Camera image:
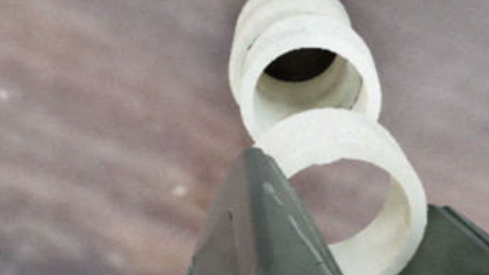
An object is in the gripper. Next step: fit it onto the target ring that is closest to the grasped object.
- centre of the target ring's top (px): (310, 102)
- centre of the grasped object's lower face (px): (322, 187)
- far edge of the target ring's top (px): (315, 166)
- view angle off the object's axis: 29°
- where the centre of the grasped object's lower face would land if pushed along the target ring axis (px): (316, 113)
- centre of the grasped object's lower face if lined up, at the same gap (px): (315, 174)

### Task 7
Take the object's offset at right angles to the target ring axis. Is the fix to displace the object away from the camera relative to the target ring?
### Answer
No

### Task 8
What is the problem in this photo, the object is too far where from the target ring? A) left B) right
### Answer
B

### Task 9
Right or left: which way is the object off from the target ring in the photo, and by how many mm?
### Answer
Right, 0.8 mm

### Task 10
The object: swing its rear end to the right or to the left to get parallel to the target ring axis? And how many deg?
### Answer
8° left

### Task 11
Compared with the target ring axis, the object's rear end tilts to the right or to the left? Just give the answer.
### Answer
right
